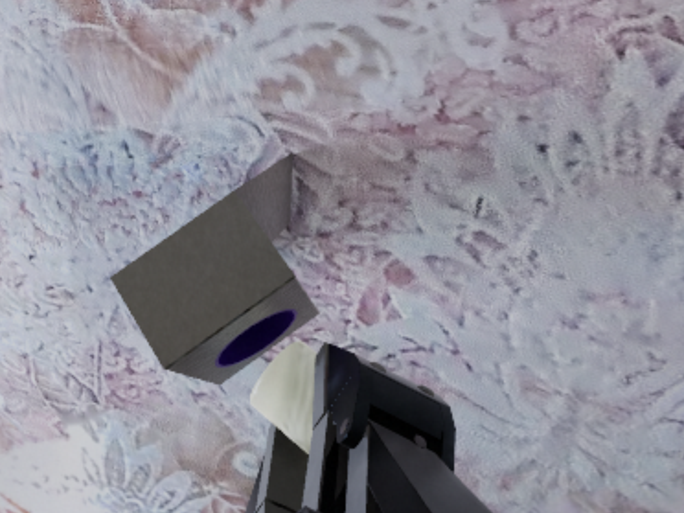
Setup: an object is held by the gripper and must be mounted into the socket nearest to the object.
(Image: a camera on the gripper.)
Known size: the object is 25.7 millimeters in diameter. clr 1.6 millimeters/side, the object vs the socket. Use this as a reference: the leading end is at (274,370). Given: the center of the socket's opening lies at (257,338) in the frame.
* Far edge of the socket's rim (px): (263,348)
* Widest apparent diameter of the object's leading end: 80 px
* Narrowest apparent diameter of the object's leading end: 18 px
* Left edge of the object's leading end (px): (248,401)
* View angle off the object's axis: 77 degrees
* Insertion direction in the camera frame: [-0.56, -0.77, 0.31]
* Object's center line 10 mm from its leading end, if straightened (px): (291,396)
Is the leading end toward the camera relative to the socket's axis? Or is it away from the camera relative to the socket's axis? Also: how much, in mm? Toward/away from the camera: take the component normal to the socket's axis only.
Away, 2 mm
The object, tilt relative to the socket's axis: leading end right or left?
Left
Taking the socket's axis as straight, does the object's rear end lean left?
No
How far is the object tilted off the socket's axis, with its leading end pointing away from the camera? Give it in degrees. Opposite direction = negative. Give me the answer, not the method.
1
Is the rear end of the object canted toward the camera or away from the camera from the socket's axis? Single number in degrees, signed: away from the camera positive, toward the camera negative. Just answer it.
-1
